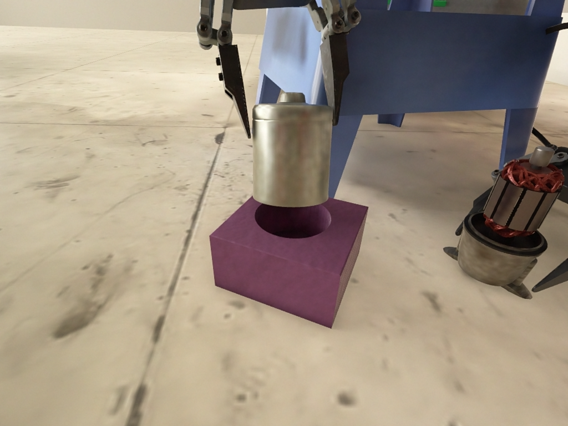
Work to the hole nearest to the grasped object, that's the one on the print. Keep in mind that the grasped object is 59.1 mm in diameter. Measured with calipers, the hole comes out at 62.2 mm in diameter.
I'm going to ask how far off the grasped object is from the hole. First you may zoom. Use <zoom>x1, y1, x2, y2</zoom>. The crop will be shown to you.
<zoom>200, 50, 400, 250</zoom>
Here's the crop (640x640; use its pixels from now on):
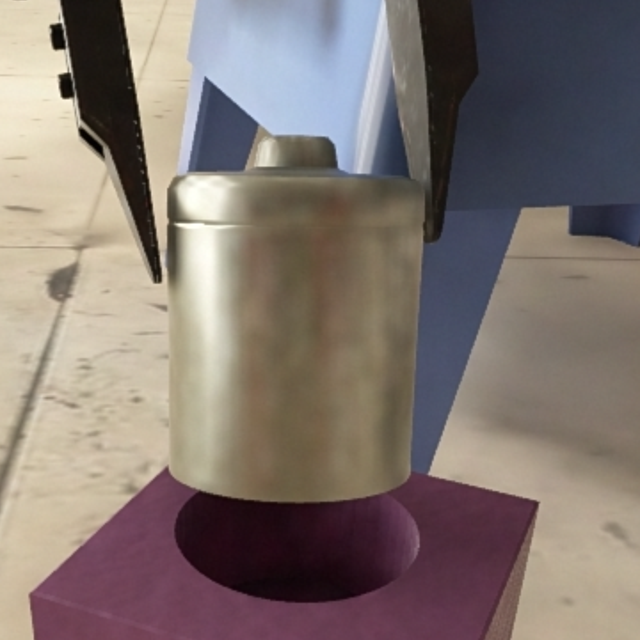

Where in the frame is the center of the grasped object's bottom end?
(289, 468)

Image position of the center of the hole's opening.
(296, 528)

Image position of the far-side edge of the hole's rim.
(299, 468)

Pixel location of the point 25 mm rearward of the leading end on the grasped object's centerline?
(291, 366)

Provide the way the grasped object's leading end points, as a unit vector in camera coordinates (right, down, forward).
[-0.02, 0.95, 0.31]

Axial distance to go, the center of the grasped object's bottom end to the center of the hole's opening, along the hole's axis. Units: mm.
17.5 mm

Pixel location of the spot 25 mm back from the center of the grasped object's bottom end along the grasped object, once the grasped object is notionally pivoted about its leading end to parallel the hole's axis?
(294, 374)

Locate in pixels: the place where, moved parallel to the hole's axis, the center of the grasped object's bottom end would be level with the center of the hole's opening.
(286, 527)

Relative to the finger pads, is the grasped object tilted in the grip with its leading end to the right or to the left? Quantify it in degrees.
8° left

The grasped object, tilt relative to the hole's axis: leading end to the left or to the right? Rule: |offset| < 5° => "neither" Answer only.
neither

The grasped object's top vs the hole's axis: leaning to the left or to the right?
left

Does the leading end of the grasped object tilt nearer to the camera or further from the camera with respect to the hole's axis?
nearer

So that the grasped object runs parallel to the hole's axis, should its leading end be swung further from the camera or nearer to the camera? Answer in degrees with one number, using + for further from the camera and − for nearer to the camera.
15

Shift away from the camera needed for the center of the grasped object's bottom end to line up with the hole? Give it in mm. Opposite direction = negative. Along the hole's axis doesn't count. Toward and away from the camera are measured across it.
-0.2
